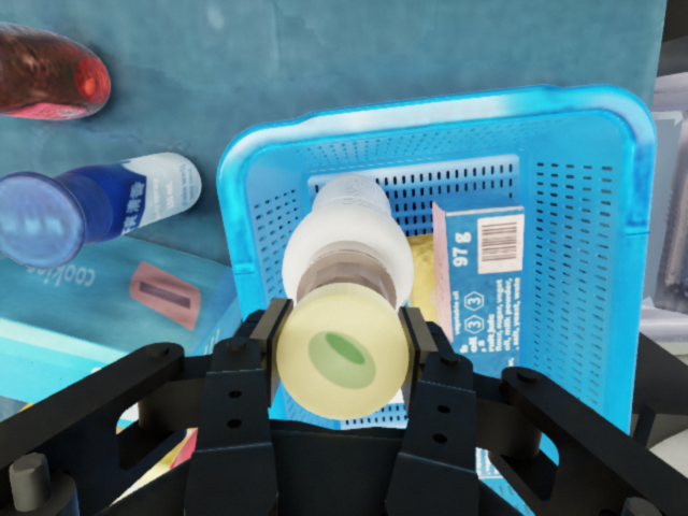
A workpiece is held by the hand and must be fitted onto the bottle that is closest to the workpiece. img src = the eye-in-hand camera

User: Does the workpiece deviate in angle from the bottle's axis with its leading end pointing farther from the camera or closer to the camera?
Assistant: Farther
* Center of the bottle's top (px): x=345, y=315
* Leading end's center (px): x=343, y=338
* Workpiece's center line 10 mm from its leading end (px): x=342, y=350
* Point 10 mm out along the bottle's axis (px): x=344, y=327
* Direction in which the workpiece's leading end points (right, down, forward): [0.02, -0.17, 0.99]
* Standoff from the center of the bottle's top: 17.8 mm
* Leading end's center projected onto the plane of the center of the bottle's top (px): x=345, y=316
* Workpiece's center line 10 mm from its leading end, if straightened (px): x=342, y=353
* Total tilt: 7°
